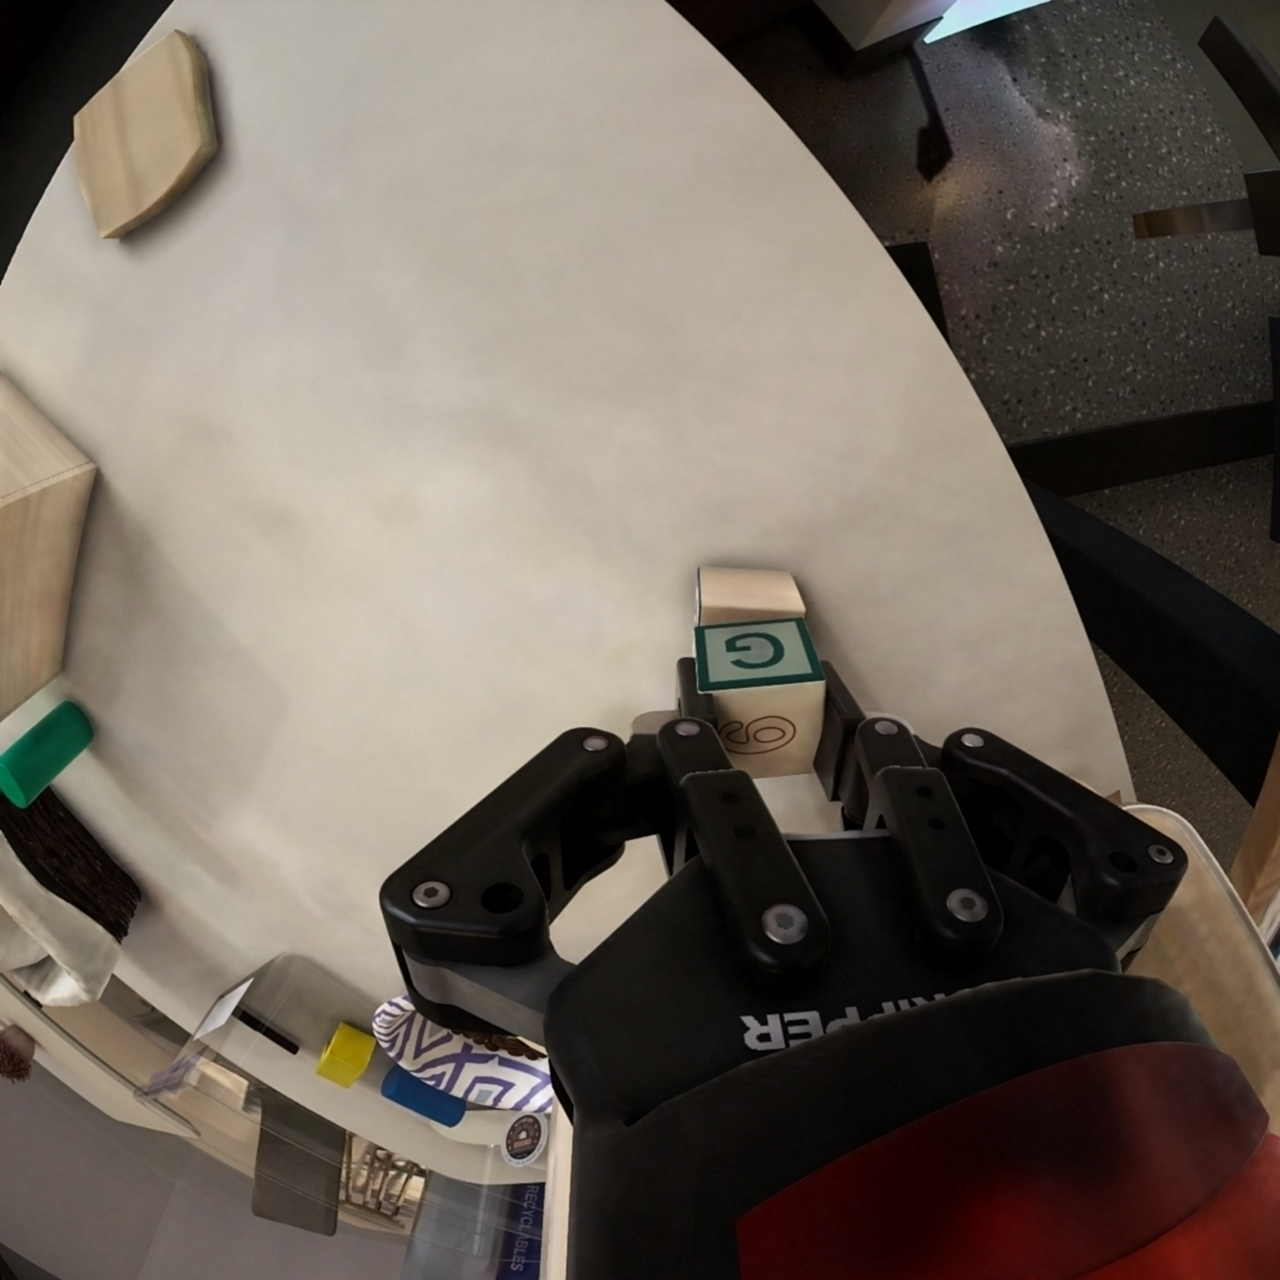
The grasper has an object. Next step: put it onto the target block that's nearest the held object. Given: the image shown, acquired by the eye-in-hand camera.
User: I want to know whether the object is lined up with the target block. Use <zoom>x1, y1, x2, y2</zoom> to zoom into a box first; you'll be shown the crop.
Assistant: <zoom>640, 540, 830, 730</zoom>
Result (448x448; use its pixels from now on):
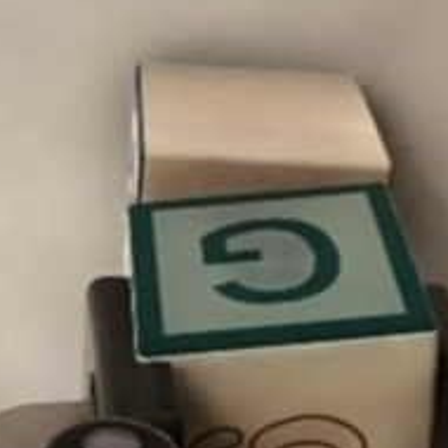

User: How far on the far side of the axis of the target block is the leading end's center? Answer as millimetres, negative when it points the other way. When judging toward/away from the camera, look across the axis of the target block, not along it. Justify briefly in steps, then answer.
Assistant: Leading end at (261, 298), target block at (256, 272)
Gap along the axis ≈ 2.9 mm
Pushed straight on, it lands at (258, 286)
Its miss has a component of 14.6 px away from the camera
Scale that way ≈ 7.3 px/mm
Offset = 14.6 / 7.3 = 2.0 mm
Answer: 2.0

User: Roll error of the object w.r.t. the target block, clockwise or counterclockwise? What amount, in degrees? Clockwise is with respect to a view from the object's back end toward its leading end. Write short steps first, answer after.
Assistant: Across its leading end, its midline runs from (135, 309) to (385, 287)
Matched to the target block, that would run from (135, 294) to (383, 303)
So it's rolled about 8° counterclockwise
Answer: Counterclockwise, 8°

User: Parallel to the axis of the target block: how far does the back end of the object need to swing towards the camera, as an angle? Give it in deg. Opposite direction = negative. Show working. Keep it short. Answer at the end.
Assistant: If it were straight, the object would be seen about 30° from end-on
It's seen about 34° from end-on
Its back end leans 34 - 30 = 4° away from the camera, so its leading end points towards the camera
Answer: 4

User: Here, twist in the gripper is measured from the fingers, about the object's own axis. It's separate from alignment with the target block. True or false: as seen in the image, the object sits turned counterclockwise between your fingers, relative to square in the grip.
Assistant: True

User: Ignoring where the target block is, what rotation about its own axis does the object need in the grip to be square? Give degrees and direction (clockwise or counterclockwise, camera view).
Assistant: 9° clockwise
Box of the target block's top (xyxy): [122, 149, 397, 384]
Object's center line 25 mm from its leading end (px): (286, 430)
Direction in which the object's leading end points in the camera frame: [0.03, -0.52, 0.86]
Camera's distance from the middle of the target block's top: 18.3 cm
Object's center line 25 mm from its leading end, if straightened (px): (281, 416)
